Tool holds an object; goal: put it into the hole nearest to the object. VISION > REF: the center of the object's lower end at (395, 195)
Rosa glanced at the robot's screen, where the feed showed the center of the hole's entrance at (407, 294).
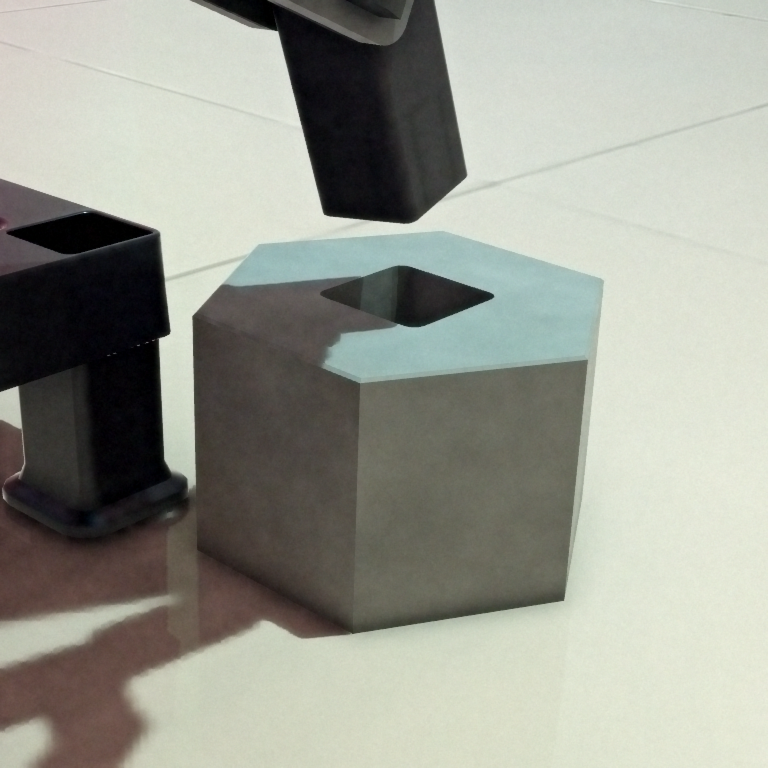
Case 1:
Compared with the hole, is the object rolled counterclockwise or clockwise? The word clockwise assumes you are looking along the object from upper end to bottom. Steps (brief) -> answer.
Across its bottom, its midline runs from (350, 191) to (443, 199)
Matched to the hole, that would run from (354, 187) to (438, 202)
So it's rolled about 8° counterclockwise
Answer: Counterclockwise
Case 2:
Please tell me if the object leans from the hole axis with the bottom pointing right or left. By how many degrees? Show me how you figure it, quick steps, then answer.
Bottom at (395, 195)
20 mm back along its center line: (374, 95)
If it were straight, that would be at (399, 89)
The difference has a component of 25.4 px left
At about 5.5 px/mm, that's 25.4 / 5.5 = 4.6 mm
Its upper end leans asin(4.6 / 20) = 13° that way, so its bottom points right
Answer: 13° right
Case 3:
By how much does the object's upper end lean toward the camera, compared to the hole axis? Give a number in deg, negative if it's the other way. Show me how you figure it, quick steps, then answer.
If it were straight, the object would be seen about 73° from end-on
It's seen about 66° from end-on
Its upper end leans 73 - 66 = 7° toward the camera, so its bottom points away from the camera
Answer: 7
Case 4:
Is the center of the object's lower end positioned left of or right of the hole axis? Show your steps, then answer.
Bottom at (395, 195), hole at (407, 294)
Gap along the axis ≈ 21.2 mm
Pushed straight in, it lands at (391, 300)
Its miss has a component of 15.6 px left
Scale that way ≈ 5.13 px/mm
Offset = 15.6 / 5.13 = 3.0 mm
Answer: Left
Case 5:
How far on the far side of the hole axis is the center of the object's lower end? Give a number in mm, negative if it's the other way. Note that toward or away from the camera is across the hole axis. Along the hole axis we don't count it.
-3.5
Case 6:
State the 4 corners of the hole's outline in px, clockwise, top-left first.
(314, 293), (401, 263), (500, 295), (414, 329)
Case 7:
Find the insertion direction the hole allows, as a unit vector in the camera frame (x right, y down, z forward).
[-0.03, 0.91, 0.41]
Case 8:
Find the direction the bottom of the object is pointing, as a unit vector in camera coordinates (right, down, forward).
[0.20, 0.84, 0.51]
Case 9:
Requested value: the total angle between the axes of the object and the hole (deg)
15
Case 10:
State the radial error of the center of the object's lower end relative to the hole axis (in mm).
4.6
